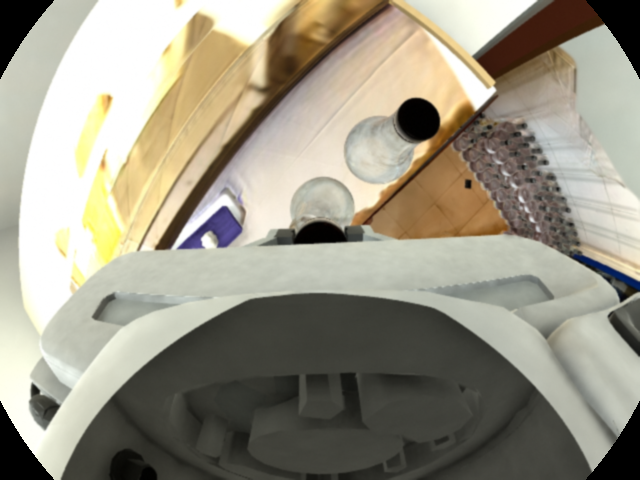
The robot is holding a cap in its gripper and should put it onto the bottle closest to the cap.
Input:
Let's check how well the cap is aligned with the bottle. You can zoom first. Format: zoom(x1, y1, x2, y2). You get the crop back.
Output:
zoom(250, 150, 390, 290)
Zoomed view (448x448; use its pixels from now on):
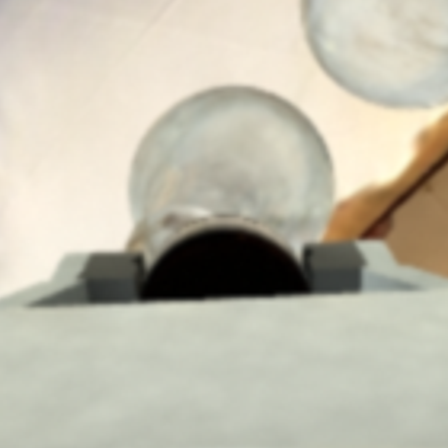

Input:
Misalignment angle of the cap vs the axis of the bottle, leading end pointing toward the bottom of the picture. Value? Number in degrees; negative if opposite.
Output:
0

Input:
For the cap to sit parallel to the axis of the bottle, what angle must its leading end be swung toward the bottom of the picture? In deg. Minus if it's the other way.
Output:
0

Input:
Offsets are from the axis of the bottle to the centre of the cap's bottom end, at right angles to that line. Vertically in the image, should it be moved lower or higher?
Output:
Lower

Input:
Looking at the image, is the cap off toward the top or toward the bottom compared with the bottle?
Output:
It's off toward the top of the image.

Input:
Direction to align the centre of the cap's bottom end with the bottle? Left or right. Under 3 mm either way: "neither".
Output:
left

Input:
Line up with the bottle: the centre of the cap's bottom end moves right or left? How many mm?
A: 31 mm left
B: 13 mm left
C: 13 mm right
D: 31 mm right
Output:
B

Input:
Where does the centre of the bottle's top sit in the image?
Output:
[174, 277]

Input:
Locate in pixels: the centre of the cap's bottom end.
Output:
[225, 293]

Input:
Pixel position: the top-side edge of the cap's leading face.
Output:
[225, 213]

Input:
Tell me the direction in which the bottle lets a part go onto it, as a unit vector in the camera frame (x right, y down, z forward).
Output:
[0.09, -0.24, 0.97]

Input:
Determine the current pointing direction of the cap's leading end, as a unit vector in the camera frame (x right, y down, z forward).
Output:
[-0.01, -0.24, 0.97]

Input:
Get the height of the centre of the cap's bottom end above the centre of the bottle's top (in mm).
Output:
21 mm

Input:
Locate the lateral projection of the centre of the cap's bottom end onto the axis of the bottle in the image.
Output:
[157, 303]

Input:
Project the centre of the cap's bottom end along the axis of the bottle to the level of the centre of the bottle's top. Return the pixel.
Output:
[234, 268]

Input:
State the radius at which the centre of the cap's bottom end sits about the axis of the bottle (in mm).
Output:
13 mm

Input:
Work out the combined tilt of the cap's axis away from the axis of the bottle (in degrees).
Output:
5°
